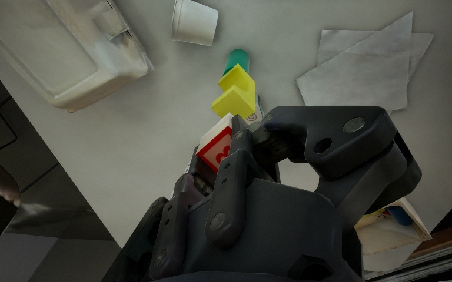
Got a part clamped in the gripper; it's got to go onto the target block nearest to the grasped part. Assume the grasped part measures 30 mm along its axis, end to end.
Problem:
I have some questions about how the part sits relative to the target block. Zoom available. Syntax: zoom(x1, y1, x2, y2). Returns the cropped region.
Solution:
zoom(190, 50, 340, 200)
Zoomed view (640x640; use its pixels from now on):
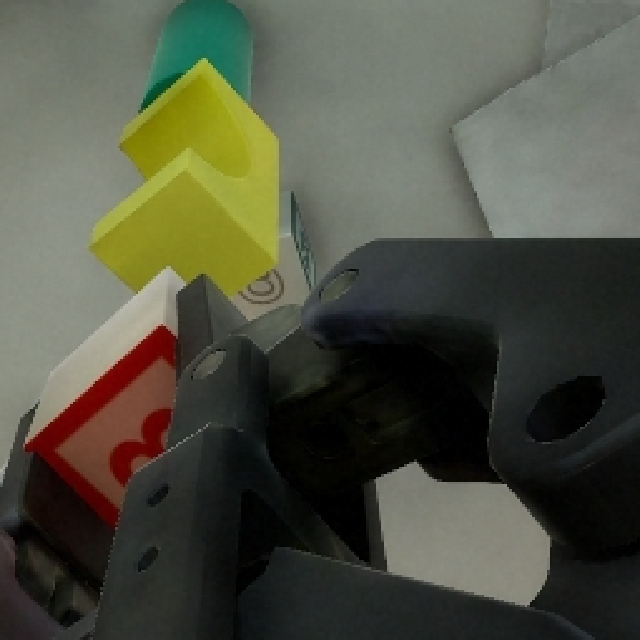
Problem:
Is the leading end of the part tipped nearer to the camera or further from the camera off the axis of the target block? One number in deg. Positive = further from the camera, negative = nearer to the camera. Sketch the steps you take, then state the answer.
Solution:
Leading end at [165, 377]
30 mm back along its center line: [158, 454]
If it were straight, that would be at [147, 495]
The difference has a component of 37.5 px nearer to the camera
At about 4.65 px/mm, that's 37.5 / 4.65 = 8.1 mm
Its tail end leans asin(8.1 / 30) = 16° that way, so its leading end points further from the camera
Final answer: +16
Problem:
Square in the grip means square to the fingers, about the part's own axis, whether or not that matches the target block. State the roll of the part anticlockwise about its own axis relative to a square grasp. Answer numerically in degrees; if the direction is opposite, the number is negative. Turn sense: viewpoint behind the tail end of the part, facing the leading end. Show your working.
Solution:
Across its leading end, its midline runs from [106, 320] to [221, 432]
Square in the fingers, that would run from [109, 317] to [218, 435]
So it's rolled about 3° anticlockwise
Final answer: +3
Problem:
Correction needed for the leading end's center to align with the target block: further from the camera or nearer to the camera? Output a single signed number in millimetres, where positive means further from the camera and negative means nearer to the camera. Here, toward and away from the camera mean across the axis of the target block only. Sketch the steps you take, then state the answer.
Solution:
Leading end at [165, 377], target block at [182, 256]
Gap along the axis ≈ 38.9 mm
Pushed straight on, it lands at [182, 264]
Its miss has a component of 8.0 px further from the camera
Scale that way ≈ 4.08 px/mm
Offset = 8.0 / 4.08 = 2.0 mm
Final answer: -2.0
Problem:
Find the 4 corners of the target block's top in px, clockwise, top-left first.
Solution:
[85, 249], [186, 167], [279, 263], [178, 335]
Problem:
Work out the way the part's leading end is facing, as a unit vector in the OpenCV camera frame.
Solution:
[0.04, -0.40, 0.92]
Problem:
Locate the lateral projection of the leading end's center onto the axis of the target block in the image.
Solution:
[165, 369]
